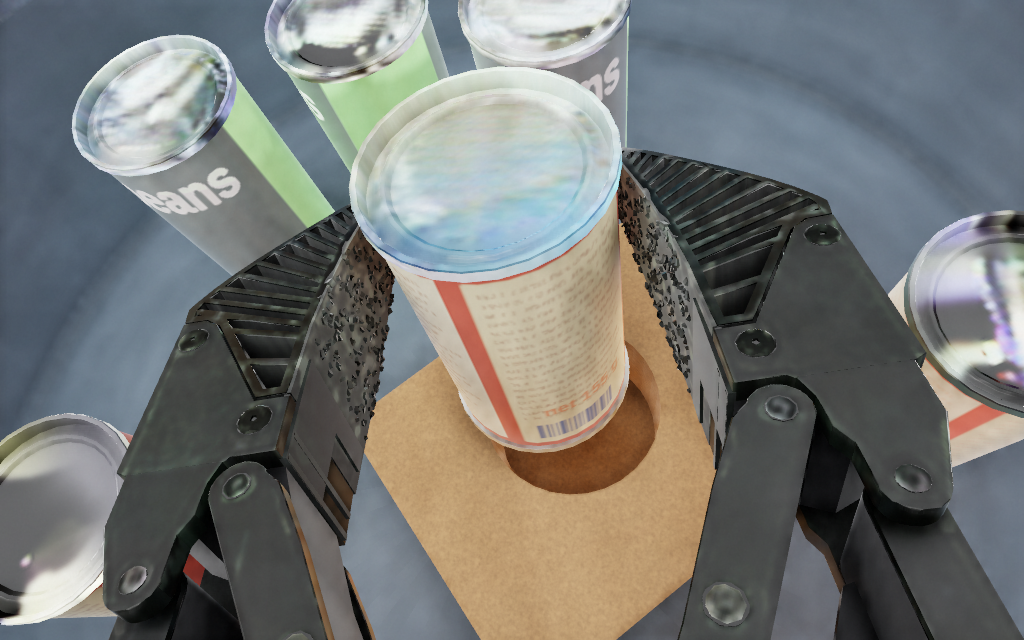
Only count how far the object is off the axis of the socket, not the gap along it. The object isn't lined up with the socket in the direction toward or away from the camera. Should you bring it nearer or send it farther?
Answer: Nearer
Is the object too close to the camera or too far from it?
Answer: Too far
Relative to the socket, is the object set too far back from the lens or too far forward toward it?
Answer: Too far back from the lens, 10.6 mm.
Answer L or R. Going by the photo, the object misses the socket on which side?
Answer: L
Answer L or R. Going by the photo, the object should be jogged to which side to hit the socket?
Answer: R
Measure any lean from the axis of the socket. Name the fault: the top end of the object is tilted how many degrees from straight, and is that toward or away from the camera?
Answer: 8 degrees away from the camera
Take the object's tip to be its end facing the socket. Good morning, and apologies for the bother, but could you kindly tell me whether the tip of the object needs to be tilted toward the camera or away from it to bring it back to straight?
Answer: Away
